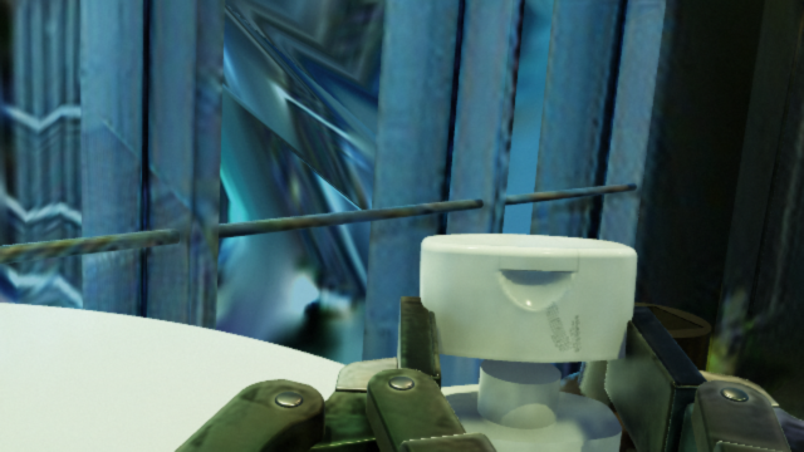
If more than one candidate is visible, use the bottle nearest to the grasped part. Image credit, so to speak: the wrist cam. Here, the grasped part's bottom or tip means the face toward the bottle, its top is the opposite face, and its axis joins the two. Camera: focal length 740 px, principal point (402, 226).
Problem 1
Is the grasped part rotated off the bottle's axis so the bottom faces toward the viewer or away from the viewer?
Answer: Toward
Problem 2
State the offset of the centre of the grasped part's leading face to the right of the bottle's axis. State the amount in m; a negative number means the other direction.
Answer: -0.0002
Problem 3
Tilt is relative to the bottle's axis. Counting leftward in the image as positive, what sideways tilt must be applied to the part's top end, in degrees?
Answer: -2.4°
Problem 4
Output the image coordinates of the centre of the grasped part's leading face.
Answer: (522, 344)
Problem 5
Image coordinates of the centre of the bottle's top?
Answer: (520, 368)
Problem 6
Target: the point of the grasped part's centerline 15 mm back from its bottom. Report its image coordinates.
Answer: (525, 278)
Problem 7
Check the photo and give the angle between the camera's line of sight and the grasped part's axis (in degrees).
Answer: 76.2
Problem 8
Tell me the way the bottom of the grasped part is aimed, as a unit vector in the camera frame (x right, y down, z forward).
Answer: [-0.03, 1.00, 0.09]
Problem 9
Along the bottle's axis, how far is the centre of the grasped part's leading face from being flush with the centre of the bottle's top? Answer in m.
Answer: 0.0056 m
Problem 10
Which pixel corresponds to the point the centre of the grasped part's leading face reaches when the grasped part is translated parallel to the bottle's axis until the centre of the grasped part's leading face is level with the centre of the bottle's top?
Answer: (519, 368)
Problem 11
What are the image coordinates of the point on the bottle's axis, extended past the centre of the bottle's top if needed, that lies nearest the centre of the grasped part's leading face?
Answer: (522, 344)
